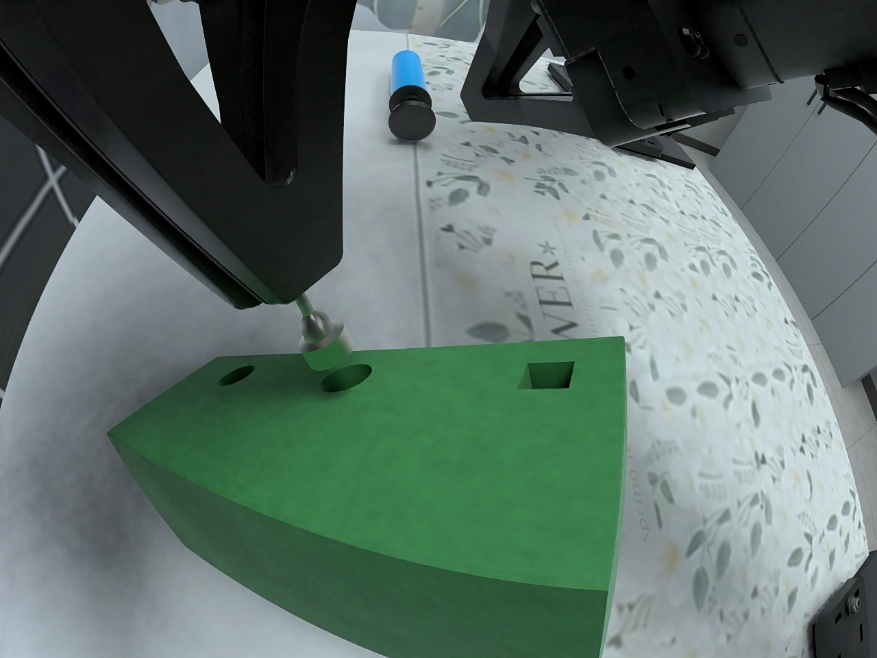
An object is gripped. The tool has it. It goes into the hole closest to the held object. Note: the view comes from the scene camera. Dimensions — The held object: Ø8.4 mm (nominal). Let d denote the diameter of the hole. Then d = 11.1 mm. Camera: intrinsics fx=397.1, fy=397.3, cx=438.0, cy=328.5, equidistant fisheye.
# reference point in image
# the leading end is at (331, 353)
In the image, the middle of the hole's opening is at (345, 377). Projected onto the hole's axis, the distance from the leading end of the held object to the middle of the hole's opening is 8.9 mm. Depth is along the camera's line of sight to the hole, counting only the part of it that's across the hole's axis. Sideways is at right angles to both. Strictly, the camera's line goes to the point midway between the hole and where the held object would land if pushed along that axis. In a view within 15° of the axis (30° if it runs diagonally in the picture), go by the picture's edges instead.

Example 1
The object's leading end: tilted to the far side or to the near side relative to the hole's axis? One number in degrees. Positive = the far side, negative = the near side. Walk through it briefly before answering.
If it were straight, the object would be seen about 71° from end-on
It's seen about 61° from end-on
Its tail end leans 71 - 61 = 10° to the near side, so its leading end points to the far side
Answer: 10

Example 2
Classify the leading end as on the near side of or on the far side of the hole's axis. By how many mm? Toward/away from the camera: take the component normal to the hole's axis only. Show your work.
Leading end at (331, 353), hole at (345, 377)
Gap along the axis ≈ 8.9 mm
Pushed straight in, it lands at (348, 398)
Its miss has a component of 20.6 px to the near side
Scale that way ≈ 2.17 px/mm
Offset = 20.6 / 2.17 = 9.5 mm
Answer: Near side, 9.5 mm

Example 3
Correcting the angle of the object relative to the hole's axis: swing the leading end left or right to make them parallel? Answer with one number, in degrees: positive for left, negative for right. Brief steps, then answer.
Leading end at (331, 353)
10 mm back along its center line: (304, 305)
If it were straight, that would be at (311, 298)
The difference has a component of 8.1 px left
At about 6.22 px/mm, that's 8.1 / 6.22 = 1.3 mm
Its tail end leans asin(1.3 / 10) = 7° that way, so its leading end points right
Answer: 7

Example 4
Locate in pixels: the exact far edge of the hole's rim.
(341, 368)

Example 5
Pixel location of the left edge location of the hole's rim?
(319, 387)

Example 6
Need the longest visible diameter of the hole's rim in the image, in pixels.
55 px

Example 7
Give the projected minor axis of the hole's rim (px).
22 px

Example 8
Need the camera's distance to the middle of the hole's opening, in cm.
8.0 cm

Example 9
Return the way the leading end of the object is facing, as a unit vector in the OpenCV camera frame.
[0.29, 0.79, 0.54]

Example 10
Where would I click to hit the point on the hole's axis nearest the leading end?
(330, 337)
